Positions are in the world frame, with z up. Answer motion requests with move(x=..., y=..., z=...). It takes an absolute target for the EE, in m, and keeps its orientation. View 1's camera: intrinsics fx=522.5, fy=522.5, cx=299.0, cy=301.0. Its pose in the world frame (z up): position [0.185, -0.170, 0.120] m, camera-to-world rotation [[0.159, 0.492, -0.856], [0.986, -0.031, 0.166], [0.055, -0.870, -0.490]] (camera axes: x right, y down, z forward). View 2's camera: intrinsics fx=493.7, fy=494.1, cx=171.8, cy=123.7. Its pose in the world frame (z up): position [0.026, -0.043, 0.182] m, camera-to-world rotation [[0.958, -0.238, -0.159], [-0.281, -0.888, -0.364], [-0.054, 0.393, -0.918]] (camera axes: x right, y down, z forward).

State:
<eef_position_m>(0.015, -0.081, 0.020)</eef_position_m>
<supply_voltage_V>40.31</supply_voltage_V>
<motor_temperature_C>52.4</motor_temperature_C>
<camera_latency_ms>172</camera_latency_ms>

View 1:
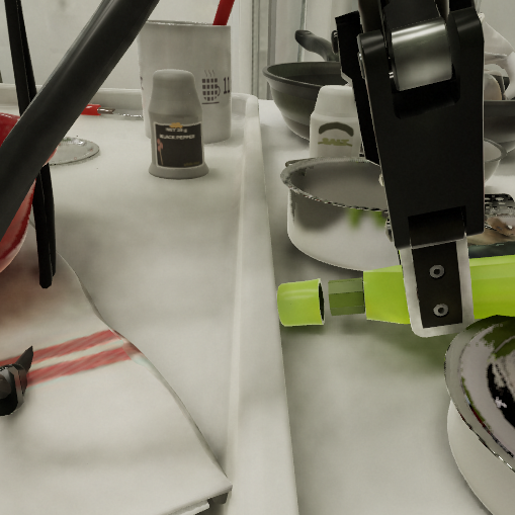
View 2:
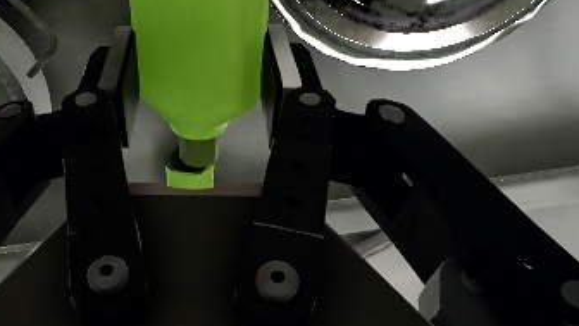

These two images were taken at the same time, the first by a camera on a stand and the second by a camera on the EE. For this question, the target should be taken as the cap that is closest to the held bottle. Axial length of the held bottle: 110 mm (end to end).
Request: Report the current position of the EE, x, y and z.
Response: (0.015, -0.081, 0.020)
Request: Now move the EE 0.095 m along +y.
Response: move(x=0.015, y=0.014, z=0.020)
